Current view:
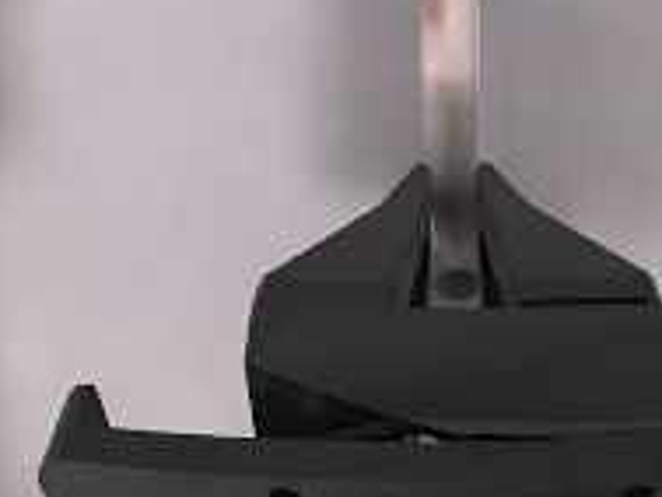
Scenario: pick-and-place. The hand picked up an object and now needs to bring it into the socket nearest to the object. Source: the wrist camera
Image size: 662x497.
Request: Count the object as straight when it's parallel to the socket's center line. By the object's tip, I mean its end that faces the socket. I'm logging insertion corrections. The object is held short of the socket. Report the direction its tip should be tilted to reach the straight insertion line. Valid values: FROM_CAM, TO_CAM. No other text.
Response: TO_CAM
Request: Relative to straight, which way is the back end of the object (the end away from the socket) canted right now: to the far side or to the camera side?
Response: Camera side
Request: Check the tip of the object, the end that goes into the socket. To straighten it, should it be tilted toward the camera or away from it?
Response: Toward the camera
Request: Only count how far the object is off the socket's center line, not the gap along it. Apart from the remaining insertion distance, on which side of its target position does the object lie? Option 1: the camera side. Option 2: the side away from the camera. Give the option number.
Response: 2
